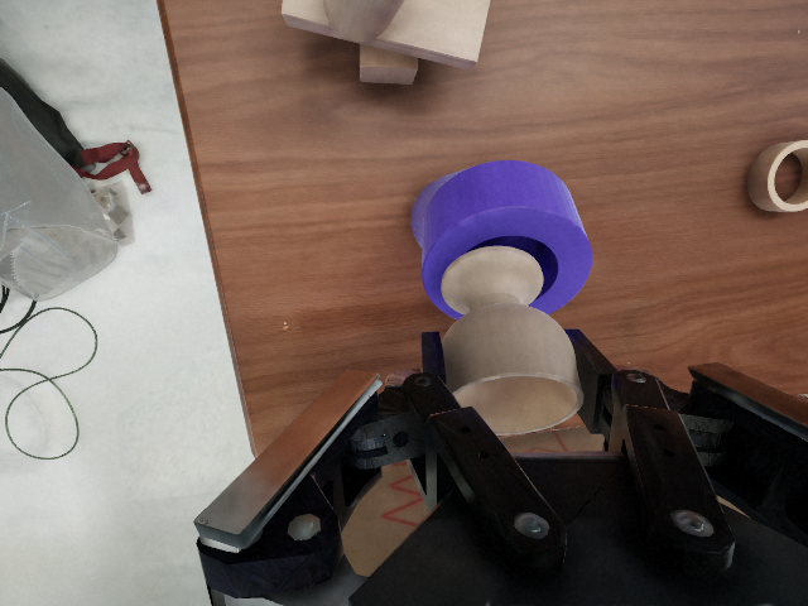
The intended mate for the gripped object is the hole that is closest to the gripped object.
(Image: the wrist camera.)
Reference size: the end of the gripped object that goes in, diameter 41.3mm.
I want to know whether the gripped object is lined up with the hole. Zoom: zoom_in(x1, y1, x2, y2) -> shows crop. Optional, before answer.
zoom_in(380, 170, 650, 440)
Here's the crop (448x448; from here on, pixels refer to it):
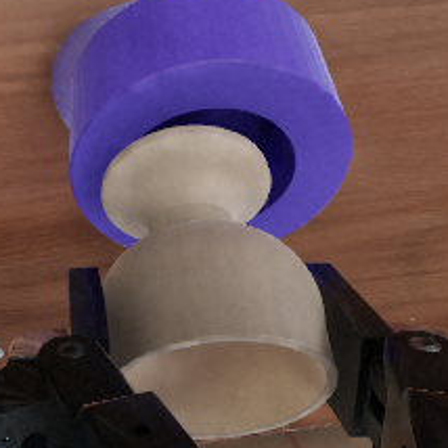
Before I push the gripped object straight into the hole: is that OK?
Not yet. Swing the gripped object's tail end 3° closer to the camera, pivoting on its leading end. Move the gripped object 6.2 mm right and 3.0 mm farther from the camera. Then guide it straight in.
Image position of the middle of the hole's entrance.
(207, 174)
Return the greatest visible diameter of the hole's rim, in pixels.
175 px
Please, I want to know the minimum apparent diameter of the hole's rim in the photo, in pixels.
120 px
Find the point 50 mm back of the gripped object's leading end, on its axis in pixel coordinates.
(211, 360)
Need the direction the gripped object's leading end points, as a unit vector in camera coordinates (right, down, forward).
[0.01, -0.77, 0.63]
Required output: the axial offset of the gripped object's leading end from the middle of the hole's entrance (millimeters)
4.3 mm
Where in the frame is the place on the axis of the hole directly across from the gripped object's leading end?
(209, 186)
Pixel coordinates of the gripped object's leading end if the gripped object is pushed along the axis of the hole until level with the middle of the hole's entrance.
(181, 170)
